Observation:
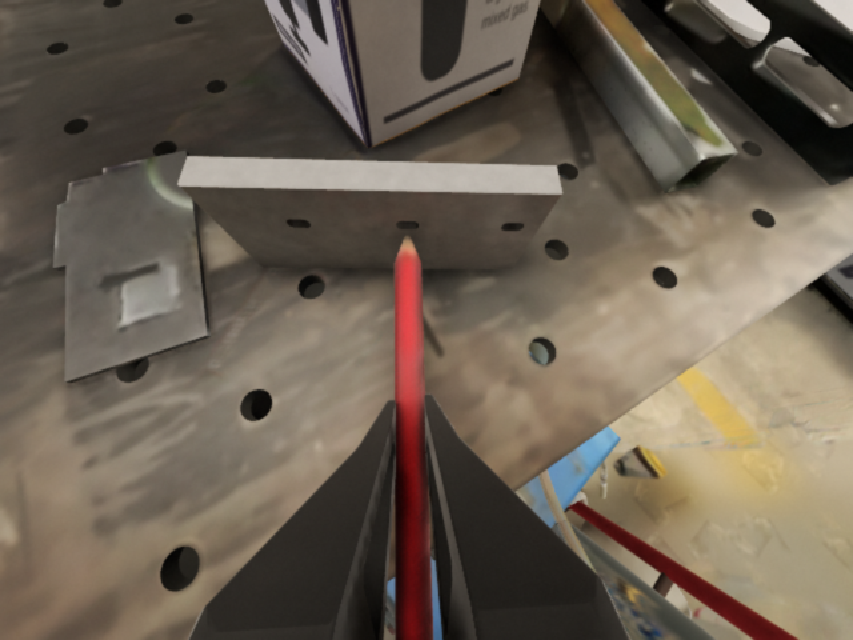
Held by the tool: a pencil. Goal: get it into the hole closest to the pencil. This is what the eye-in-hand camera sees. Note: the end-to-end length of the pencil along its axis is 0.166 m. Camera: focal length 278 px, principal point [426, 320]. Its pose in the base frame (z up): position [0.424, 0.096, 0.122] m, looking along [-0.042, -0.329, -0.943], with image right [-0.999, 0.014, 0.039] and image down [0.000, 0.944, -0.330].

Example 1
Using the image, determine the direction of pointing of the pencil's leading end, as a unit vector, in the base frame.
[0.02, -1.00, 0.04]
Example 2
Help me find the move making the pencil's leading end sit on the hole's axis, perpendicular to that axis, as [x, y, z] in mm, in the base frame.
[-0.1, 0.0, 4.6]
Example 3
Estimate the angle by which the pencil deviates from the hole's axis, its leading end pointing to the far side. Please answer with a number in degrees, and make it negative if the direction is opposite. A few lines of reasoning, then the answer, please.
If it were straight, the pencil would be seen about 54° from end-on
It's seen about 56° from end-on
Its tail end leans 56 - 54 = 2° to the far side, so its leading end points to the near side
So: -2
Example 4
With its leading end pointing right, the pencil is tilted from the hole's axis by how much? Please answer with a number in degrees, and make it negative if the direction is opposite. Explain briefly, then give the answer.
Leading end at [407, 236]
50 mm back along its center line: [409, 334]
If it were straight, that would be at [406, 333]
The difference has a component of 2.8 px right
At about 2.28 px/mm, that's 2.8 / 2.28 = 1.2 mm
Its tail end leans asin(1.2 / 50) = 1° that way, so its leading end points left
So: -1
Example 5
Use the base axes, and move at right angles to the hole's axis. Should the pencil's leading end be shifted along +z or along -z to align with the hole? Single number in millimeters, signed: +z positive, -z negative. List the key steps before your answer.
Move right ≈ 0.0 mm, along [-1.00, 0.00, -0.03]
Move to the far side ≈ -4.6 mm, along [0.03, 0.00, -1.00]
z: 0.0 × -0.03 + -4.6 × -1.0 = 4.6 mm
So: 4.6
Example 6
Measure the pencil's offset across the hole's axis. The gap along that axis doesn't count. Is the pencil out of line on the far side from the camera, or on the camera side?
On the far side from the camera, 4.6 mm.
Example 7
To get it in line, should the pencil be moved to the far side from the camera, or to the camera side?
To the camera side, 4.6 mm.
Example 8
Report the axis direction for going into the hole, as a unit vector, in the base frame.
[0.00, -1.00, 0.00]
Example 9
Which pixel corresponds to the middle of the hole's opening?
[407, 225]
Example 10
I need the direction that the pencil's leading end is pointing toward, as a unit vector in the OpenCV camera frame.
[-0.04, -0.96, 0.29]
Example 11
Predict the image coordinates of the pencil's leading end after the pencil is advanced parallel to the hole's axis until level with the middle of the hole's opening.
[407, 231]
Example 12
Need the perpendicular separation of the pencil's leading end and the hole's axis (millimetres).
4.6 mm
